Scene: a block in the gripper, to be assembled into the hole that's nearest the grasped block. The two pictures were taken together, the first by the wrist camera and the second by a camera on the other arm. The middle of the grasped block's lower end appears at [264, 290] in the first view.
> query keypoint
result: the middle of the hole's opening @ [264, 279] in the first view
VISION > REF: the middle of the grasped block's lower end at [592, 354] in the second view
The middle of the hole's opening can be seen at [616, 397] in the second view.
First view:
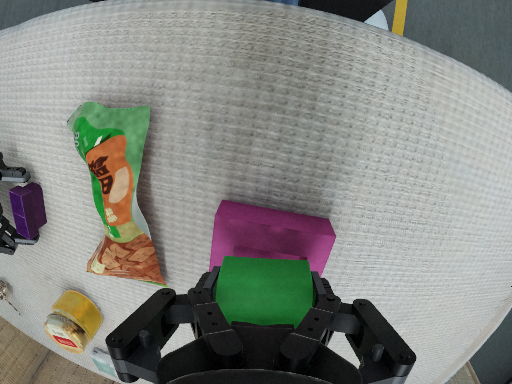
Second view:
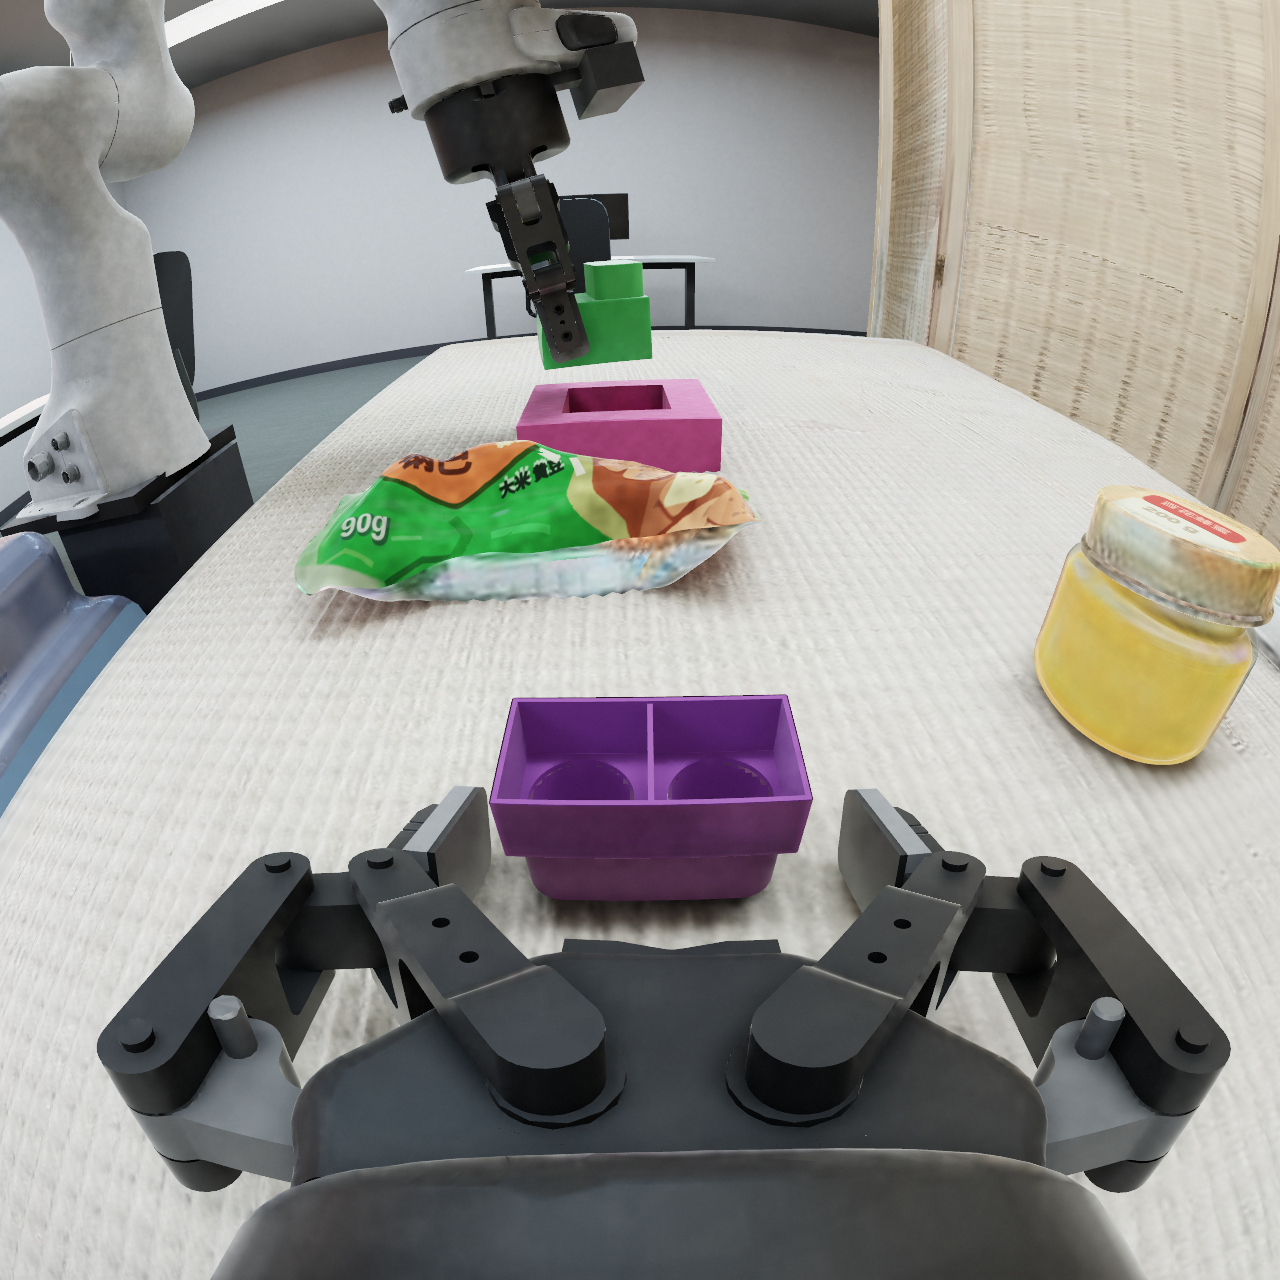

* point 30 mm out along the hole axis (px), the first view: [262, 302]
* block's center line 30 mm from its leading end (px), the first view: [262, 317]
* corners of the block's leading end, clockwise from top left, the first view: [224, 255], [308, 260], [298, 317], [226, 313]
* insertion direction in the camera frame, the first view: [0.06, -0.36, 0.93]
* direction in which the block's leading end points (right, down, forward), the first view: [0.06, -0.33, 0.94]
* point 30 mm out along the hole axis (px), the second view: [614, 352]
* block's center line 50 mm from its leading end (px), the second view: [586, 276]
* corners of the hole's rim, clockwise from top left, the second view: [568, 388], [662, 384], [671, 409], [561, 413]
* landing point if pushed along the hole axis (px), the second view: [594, 398]
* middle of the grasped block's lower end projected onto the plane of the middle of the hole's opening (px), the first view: [265, 268]
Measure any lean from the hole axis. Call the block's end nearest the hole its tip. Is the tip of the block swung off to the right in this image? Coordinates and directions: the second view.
Yes.
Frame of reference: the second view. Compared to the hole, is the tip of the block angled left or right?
Right.
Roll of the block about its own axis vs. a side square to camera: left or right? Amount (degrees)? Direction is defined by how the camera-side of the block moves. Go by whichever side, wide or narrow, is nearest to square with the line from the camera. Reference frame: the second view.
right, 6°
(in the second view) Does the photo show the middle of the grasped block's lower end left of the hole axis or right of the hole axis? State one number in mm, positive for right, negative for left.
-13.8
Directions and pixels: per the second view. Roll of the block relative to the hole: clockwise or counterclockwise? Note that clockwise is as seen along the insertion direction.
counterclockwise
